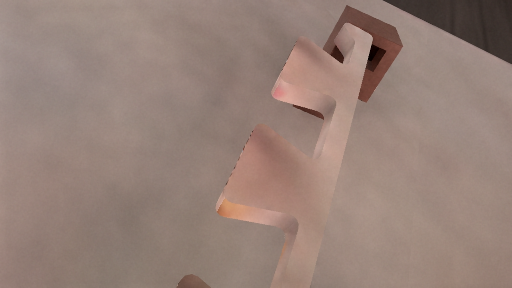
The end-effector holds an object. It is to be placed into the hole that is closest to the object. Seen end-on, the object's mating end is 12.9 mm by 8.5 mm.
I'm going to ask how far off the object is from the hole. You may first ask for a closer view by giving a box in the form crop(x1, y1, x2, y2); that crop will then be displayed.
crop(290, 0, 420, 130)
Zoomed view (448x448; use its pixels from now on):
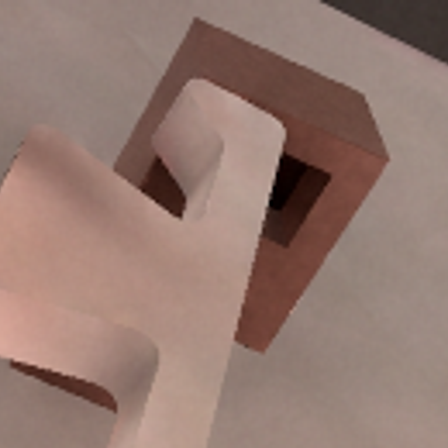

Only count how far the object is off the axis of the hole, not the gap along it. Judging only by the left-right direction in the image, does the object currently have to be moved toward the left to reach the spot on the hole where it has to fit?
No

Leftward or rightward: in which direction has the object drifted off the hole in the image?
Leftward

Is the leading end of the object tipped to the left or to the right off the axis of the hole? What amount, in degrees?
13° right

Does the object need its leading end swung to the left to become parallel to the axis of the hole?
Yes

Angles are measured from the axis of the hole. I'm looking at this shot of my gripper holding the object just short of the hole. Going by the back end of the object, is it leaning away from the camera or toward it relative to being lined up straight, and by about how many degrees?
Away from the camera, 11°

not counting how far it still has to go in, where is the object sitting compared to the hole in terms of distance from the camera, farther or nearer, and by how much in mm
nearer, 12 mm
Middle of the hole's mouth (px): [256, 188]
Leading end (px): [220, 125]
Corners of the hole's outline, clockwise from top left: [223, 125], [333, 175], [287, 248], [181, 201]
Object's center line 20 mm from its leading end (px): [190, 222]
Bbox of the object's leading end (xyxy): [157, 73, 286, 176]
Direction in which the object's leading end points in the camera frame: [0.33, -0.71, 0.62]
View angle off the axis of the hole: 21°
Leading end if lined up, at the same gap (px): [260, 215]
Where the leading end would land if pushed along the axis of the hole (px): [218, 101]
